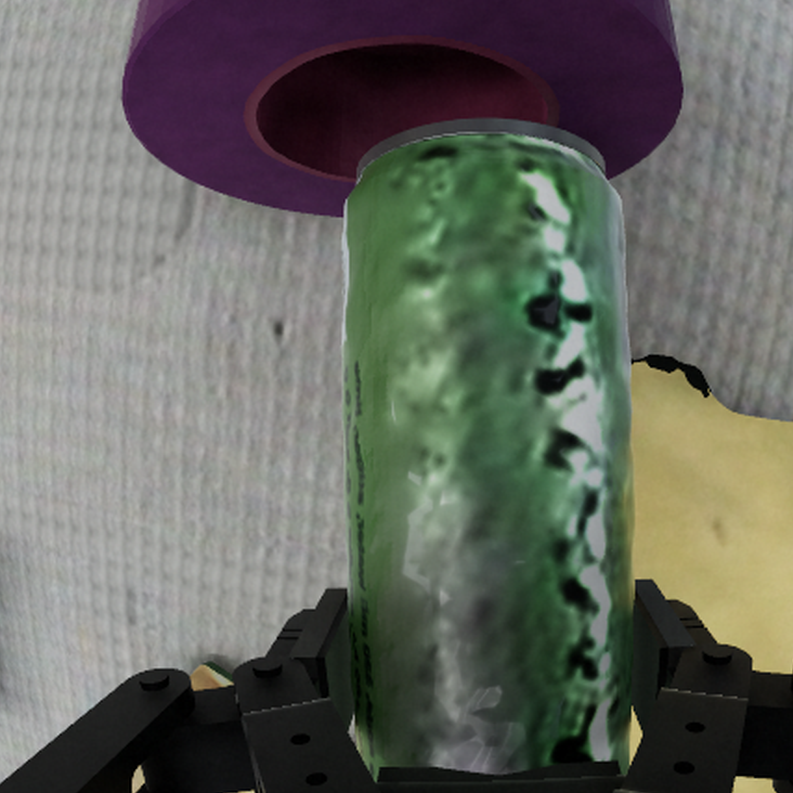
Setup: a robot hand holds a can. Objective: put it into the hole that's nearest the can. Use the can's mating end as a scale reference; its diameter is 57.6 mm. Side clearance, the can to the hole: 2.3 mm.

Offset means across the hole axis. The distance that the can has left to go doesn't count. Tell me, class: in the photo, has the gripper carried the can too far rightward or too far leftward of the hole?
It has carried it too far rightward.
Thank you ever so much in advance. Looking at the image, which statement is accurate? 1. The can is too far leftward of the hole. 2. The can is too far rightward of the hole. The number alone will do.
2
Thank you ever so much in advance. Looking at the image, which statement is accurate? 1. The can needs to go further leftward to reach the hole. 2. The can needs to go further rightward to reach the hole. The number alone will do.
1
